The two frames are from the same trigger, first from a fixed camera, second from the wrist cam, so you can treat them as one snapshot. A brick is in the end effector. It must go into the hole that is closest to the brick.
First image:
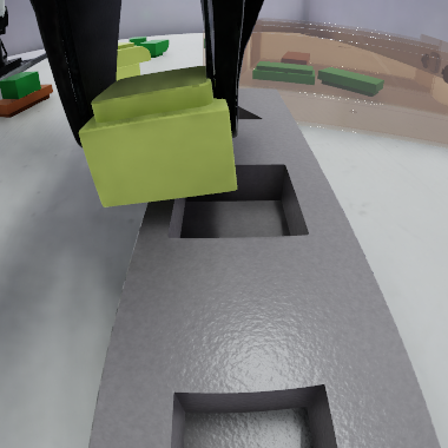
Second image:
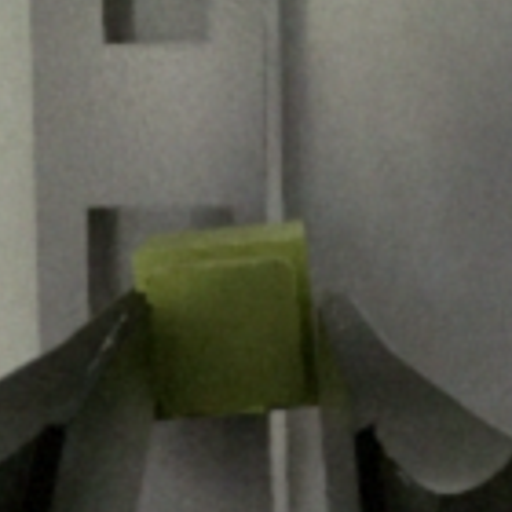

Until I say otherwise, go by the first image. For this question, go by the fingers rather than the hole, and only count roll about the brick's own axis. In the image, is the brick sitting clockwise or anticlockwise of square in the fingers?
anticlockwise

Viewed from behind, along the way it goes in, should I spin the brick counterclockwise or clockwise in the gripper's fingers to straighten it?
clockwise

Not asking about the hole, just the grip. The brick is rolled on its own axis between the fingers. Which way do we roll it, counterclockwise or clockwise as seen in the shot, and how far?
Clockwise, 5.4°

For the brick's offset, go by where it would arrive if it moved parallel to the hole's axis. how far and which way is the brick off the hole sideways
16.8 mm left

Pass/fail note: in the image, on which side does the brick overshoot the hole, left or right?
Left

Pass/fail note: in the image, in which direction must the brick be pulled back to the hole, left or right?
Right

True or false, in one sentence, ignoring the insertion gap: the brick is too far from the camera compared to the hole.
True, it is too far from the camera.

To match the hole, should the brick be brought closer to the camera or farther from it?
Closer

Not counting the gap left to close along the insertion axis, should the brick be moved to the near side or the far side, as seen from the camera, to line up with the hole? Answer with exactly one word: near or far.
near

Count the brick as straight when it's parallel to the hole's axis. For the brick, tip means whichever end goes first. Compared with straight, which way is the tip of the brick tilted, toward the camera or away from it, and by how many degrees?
Toward the camera, 3.1°

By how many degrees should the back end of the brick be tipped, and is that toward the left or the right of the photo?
5.8°, toward the right.

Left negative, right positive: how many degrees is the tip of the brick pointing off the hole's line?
5.8°

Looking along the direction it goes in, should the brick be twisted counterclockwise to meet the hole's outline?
No.

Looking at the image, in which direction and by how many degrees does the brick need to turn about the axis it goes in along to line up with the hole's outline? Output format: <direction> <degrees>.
clockwise 4.0
